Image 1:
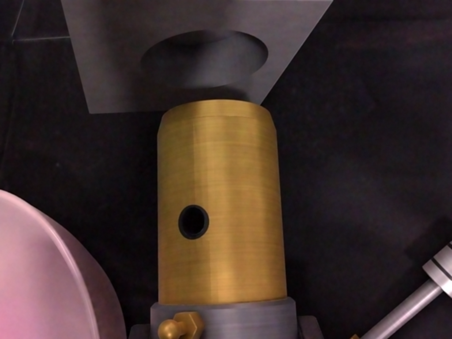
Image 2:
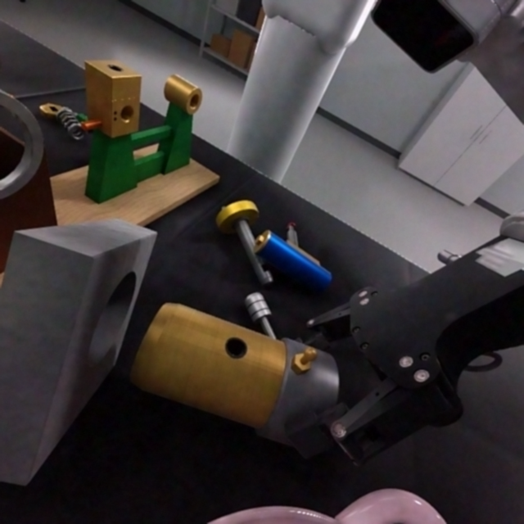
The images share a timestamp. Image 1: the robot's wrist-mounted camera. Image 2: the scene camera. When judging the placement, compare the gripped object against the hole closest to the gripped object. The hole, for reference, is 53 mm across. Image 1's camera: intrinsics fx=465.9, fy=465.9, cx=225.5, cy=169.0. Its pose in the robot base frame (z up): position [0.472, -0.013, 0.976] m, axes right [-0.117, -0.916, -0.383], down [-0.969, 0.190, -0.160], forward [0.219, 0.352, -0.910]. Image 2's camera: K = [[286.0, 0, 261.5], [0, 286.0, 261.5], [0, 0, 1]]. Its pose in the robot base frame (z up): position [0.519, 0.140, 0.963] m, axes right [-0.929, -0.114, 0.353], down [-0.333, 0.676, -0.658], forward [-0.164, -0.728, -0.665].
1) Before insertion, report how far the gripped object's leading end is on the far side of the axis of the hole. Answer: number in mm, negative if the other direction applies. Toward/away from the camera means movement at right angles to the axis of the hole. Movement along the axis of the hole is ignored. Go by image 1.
+11
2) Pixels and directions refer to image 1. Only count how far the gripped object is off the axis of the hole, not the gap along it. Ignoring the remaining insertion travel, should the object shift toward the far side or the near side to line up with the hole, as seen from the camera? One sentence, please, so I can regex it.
It should shift toward the near side.
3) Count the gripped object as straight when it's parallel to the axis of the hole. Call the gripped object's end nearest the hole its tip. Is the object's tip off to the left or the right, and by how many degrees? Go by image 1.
The right, 4.5°
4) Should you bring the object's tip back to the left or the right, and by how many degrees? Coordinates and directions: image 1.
The left, 4.5°
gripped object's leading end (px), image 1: (216, 118)
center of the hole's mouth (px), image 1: (204, 62)
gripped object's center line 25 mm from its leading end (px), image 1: (218, 176)
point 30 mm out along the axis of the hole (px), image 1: (212, 131)
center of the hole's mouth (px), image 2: (115, 317)
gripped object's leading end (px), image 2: (150, 340)
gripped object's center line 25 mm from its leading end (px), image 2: (191, 354)
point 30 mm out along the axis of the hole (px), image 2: (168, 333)
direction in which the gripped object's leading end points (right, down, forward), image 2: [-0.93, -0.36, -0.09]
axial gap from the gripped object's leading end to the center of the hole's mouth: 21 mm
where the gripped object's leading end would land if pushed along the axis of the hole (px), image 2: (113, 329)
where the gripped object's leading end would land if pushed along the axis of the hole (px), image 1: (210, 72)
